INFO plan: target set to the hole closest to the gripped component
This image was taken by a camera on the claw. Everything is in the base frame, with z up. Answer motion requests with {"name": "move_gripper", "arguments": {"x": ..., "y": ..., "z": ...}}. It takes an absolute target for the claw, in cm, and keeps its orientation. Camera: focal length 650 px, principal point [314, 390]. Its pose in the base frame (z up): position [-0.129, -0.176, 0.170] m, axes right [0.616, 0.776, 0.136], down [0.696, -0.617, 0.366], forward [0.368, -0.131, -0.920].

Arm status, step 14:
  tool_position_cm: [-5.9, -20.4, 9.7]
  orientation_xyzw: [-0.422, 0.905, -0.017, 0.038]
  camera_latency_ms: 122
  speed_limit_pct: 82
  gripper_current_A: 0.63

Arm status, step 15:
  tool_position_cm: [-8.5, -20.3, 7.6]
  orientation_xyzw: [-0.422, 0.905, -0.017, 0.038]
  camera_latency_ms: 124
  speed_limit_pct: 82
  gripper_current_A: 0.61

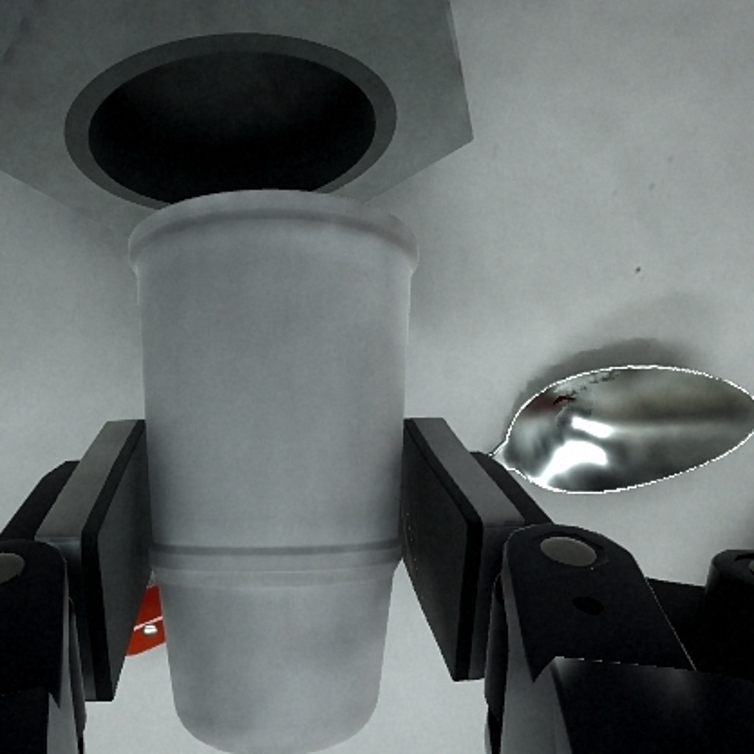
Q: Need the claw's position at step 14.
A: [-5.9, -20.4, 9.7]

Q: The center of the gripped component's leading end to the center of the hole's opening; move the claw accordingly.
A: {"name": "move_gripper", "arguments": {"x": -10.1, "y": -19.7, "z": 6.6}}
